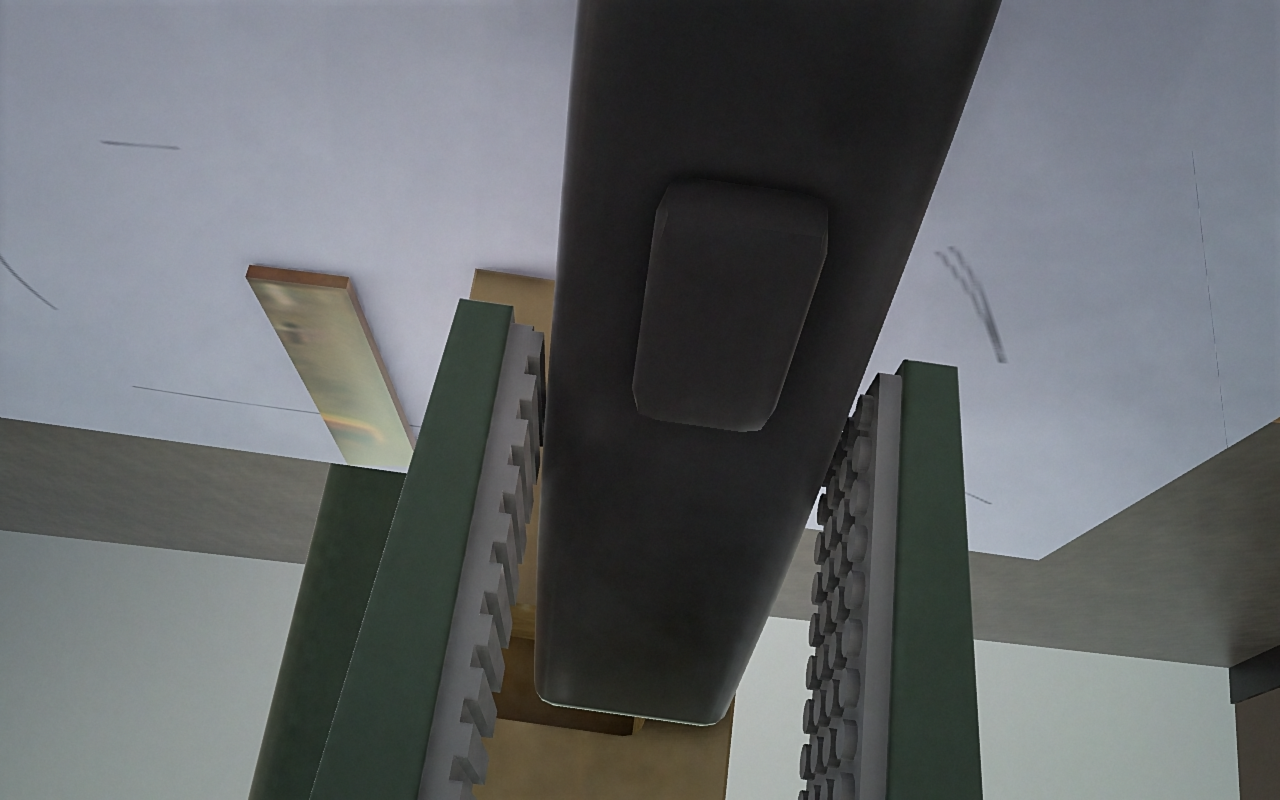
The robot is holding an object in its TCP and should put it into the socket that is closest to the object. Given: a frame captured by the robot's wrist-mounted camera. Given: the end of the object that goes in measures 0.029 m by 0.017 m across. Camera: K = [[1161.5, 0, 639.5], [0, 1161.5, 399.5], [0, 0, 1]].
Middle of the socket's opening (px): (555, 666)
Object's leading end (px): (633, 665)
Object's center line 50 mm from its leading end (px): (666, 512)
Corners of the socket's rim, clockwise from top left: (470, 596), (657, 623), (643, 739), (448, 711)
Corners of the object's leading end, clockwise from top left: (550, 601), (729, 627), (721, 731), (532, 705)

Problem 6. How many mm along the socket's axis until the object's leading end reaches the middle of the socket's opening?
Can't tell exactly when looking along the axis: probably 0 to 14 mm. A side view would help.
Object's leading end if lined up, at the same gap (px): (555, 663)
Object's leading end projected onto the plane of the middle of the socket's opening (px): (632, 667)
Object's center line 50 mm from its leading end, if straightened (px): (663, 599)

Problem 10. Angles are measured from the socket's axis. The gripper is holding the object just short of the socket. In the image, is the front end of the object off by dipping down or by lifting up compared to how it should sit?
down

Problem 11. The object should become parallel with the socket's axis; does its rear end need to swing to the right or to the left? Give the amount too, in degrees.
Left, 1°

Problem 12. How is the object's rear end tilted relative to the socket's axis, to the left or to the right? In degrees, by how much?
Right, 1°
